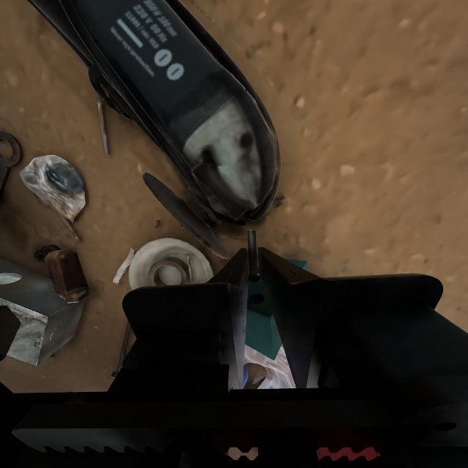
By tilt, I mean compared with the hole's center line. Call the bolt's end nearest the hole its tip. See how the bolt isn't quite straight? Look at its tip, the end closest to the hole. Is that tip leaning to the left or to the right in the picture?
Left
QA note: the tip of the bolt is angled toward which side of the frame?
Left
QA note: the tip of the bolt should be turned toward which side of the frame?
Right
